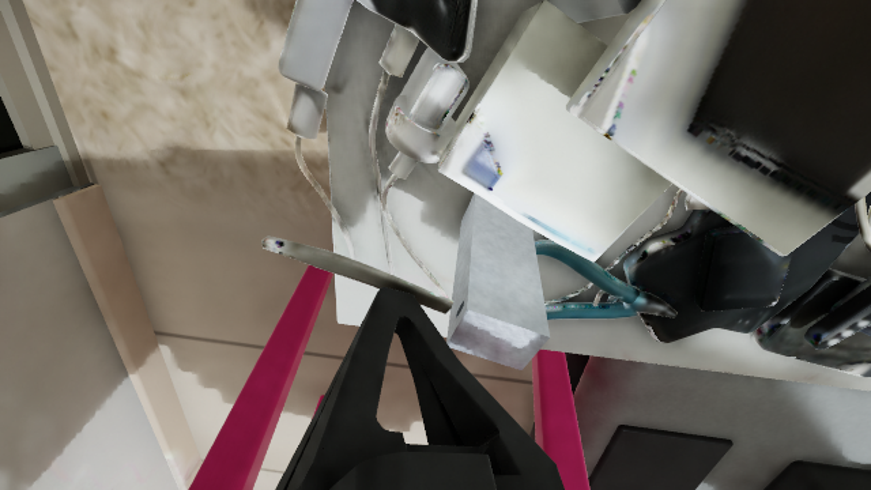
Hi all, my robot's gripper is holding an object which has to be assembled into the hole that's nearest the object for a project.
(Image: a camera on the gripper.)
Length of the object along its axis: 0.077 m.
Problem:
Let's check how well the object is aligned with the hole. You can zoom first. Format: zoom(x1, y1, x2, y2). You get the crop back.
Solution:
zoom(350, 230, 490, 370)
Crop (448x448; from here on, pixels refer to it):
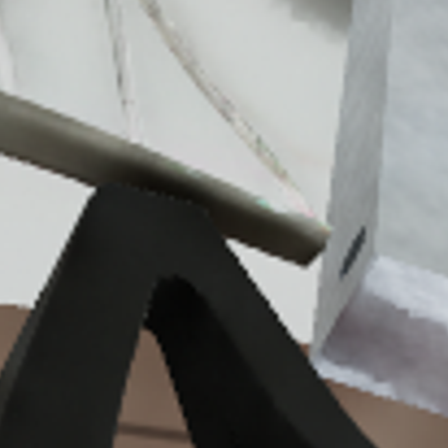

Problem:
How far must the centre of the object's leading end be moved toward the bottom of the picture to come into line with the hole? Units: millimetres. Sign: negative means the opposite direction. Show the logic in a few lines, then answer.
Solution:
Leading end at (324, 249), hole at (352, 253)
Gap along the axis ≈ 3.9 mm
Pushed straight in, it lands at (353, 259)
Its miss has a component of 5.5 px toward the bottom of the picture
Scale that way ≈ 7.89 px/mm
Offset = 5.5 / 7.89 = 0.7 mm
=> -0.7

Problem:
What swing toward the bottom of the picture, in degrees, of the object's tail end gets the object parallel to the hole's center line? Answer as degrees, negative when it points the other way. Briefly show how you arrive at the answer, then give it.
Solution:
Leading end at (324, 249)
30 mm back along its center line: (102, 168)
If it were straight, that would be at (99, 174)
The difference has a component of 6.4 px toward the top of the picture
At about 8.18 px/mm, that's 6.4 / 8.18 = 0.8 mm
Its tail end leans asin(0.8 / 30) = 2° that way, so its leading end points toward the bottom of the picture
=> 2
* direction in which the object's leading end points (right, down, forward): [0.92, 0.36, 0.17]
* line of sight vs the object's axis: 75 degrees
